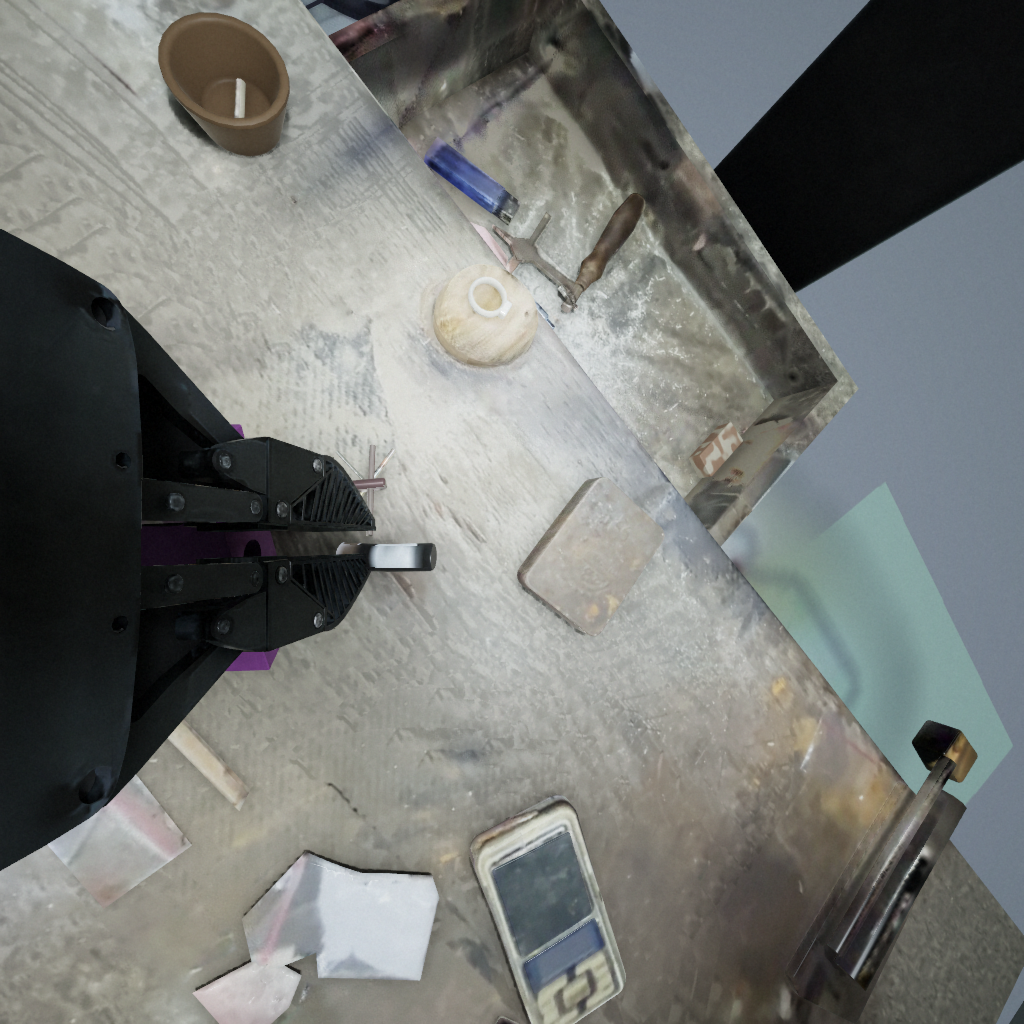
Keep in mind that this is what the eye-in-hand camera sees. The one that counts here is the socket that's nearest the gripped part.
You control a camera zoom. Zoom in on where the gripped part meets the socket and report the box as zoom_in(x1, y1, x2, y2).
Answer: zoom_in(220, 450, 500, 730)
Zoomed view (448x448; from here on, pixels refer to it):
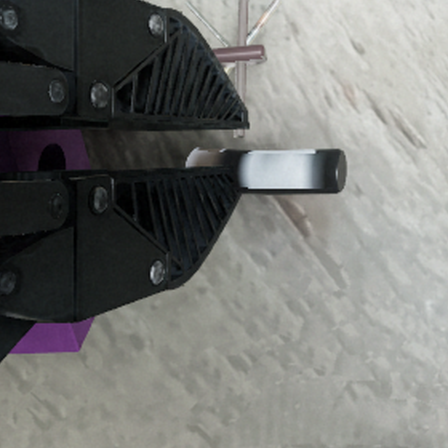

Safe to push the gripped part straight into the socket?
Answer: No. Tilt the gripped part's tail end 15 deg further from the camera, pivoting on its leading end. Move the gripped part 6.0 mm nearer to the camera. Then slide it straight in.

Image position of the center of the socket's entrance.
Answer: [52, 170]

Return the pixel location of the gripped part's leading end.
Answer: [194, 169]

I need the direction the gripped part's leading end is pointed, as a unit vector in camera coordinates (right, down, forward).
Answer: [-0.98, 0.01, 0.17]

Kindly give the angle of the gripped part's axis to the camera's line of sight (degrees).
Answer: 60

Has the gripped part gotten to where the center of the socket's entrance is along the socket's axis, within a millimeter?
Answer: no

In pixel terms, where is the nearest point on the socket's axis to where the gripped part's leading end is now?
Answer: [187, 168]
